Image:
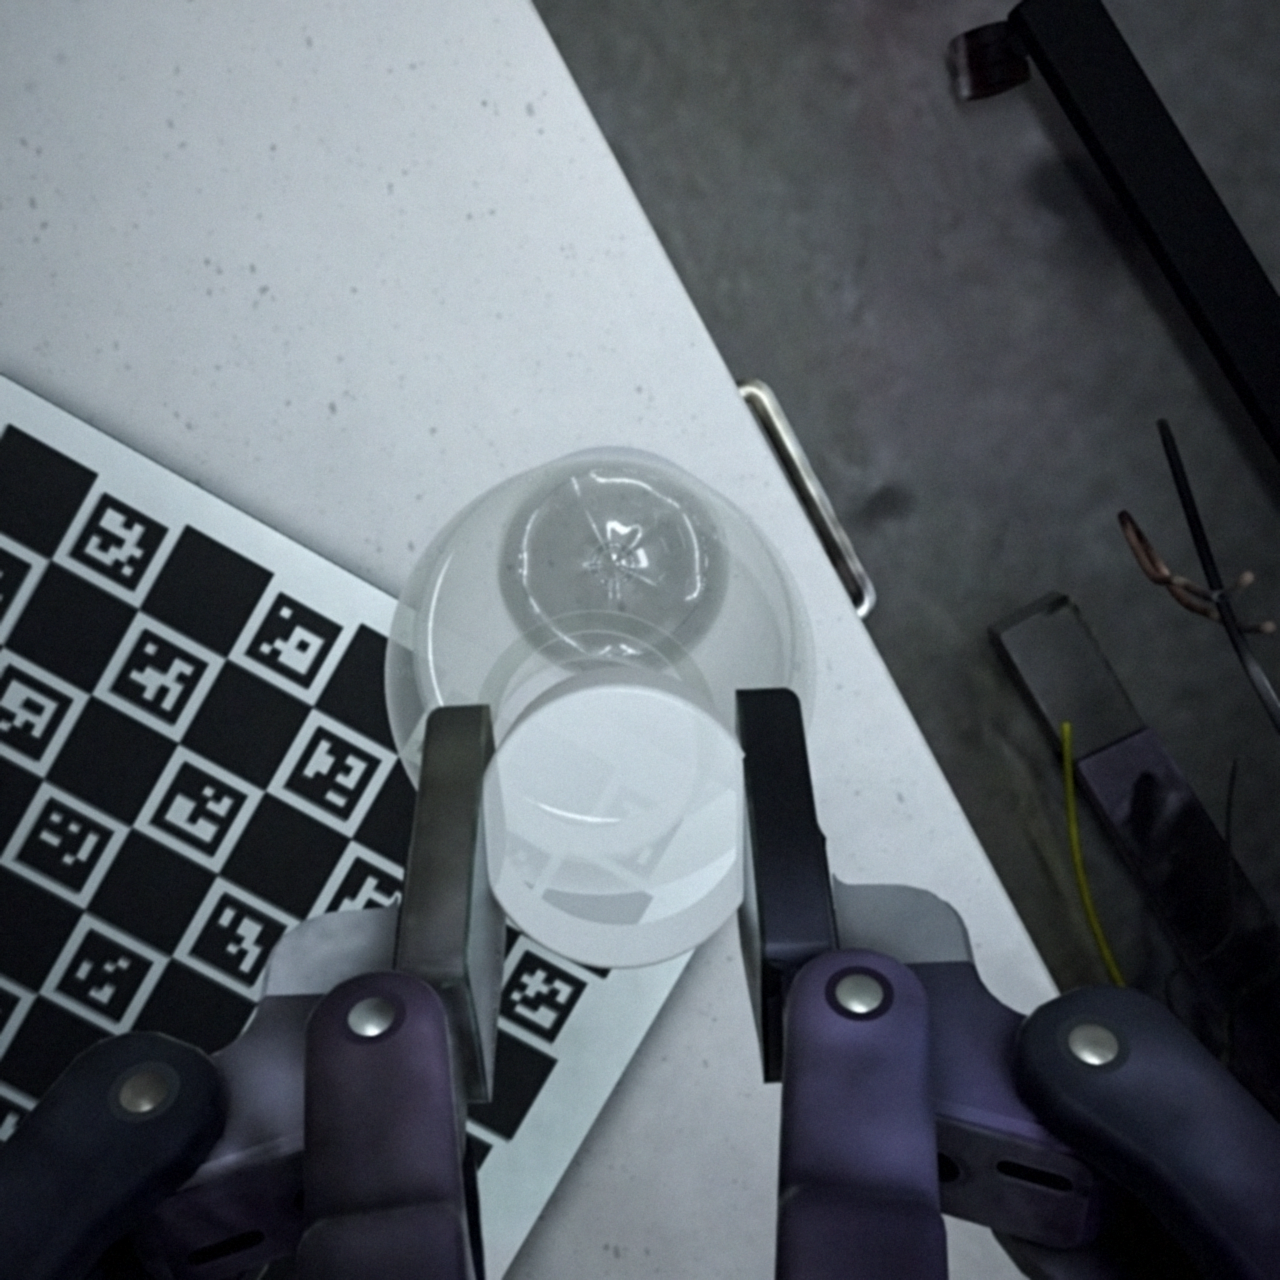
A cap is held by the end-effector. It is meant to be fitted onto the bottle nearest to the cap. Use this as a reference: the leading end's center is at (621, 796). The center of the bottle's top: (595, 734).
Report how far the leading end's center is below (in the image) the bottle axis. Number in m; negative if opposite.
0.001
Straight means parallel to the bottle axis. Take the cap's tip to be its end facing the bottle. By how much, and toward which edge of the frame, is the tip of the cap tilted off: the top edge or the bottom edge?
3° toward the bottom edge
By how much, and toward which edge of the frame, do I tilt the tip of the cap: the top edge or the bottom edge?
3° toward the top edge
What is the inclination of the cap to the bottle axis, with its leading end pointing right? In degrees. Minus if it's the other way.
0
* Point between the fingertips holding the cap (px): (619, 760)
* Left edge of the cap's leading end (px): (490, 796)
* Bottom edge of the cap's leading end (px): (621, 925)
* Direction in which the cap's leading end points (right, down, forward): [0.00, -0.08, 1.00]
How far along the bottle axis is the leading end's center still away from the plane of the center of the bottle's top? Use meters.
Can't tell exactly from nearly end-on: probably 0.016 to 0.038 m. A side view would help.
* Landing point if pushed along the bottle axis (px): (621, 739)
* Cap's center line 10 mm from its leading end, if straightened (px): (620, 818)
